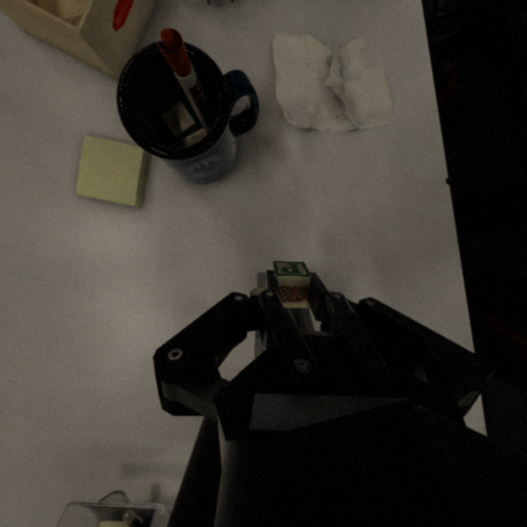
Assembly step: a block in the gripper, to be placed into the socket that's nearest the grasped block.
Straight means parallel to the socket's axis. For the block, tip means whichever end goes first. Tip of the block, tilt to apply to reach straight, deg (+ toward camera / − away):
-8°
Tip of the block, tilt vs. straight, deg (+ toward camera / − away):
8°
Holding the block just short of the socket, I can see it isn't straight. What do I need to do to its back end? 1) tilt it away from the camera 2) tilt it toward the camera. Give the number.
2
